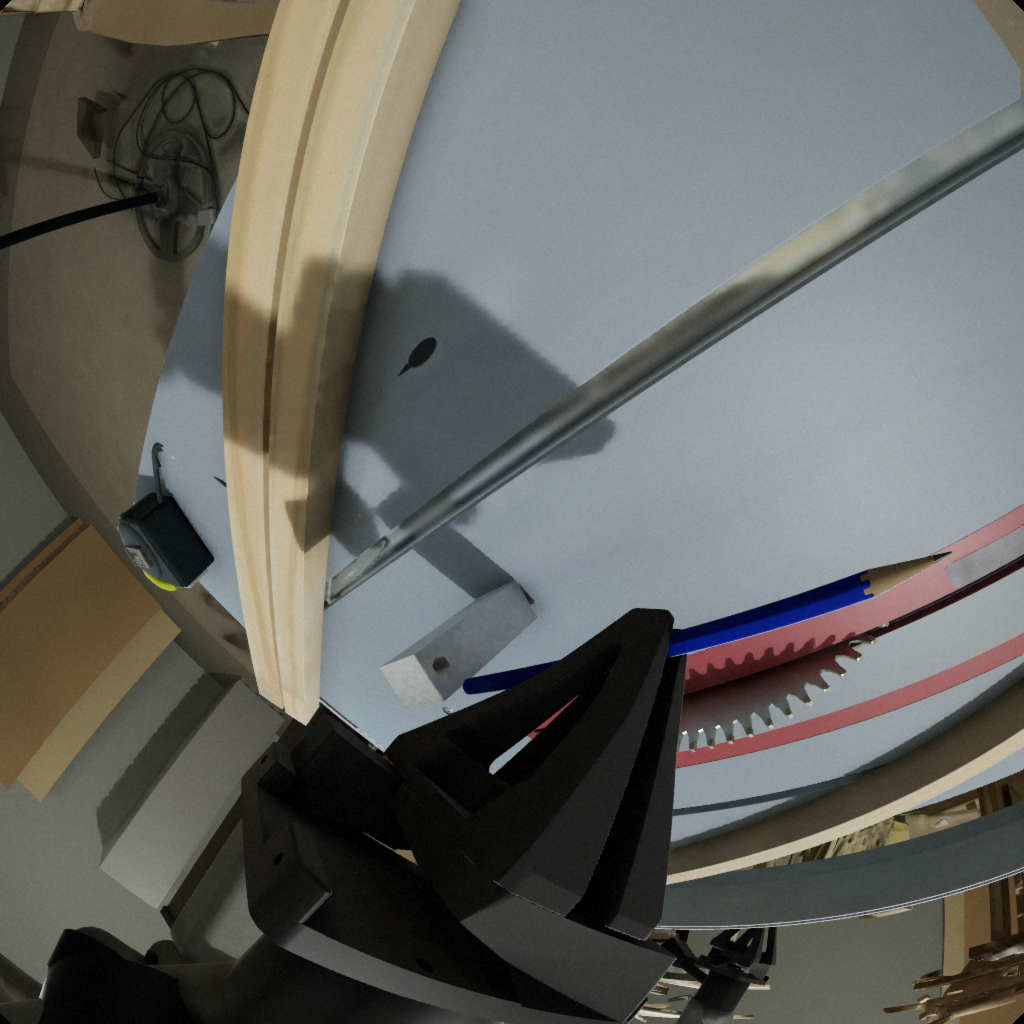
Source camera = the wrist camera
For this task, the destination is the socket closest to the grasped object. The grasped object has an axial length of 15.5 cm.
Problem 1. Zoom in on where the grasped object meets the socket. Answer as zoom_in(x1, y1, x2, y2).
zoom_in(410, 640, 520, 750)
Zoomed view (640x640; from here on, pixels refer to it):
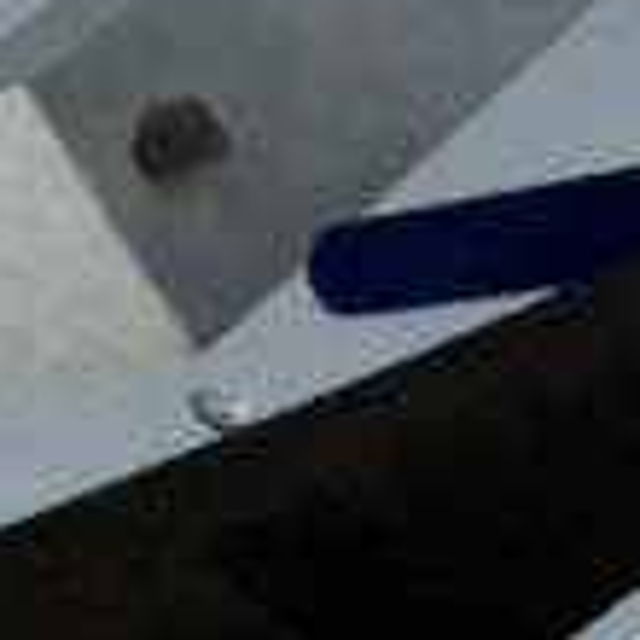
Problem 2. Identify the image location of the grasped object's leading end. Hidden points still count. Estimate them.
[332, 273]
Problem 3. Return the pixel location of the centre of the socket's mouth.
[182, 153]
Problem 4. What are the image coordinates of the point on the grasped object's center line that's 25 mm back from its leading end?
[608, 227]
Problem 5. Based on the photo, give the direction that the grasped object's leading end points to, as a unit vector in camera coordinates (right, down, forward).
[-0.68, 0.36, 0.64]
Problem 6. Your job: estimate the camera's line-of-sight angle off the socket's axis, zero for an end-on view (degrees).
38°
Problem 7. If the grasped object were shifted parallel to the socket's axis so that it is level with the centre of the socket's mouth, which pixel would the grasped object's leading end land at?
[261, 292]
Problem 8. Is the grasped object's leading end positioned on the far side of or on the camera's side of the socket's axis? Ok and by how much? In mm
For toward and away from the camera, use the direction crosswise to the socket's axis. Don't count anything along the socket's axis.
far side, 2.6 mm
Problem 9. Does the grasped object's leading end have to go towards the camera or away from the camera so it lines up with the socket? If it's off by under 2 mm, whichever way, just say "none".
towards
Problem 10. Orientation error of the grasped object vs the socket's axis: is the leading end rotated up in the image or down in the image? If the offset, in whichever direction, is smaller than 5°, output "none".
none
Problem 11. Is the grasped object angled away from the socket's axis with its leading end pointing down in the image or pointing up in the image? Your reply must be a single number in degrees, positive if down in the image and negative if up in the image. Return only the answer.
-4
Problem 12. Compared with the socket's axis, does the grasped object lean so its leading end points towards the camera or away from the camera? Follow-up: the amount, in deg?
away, 1°
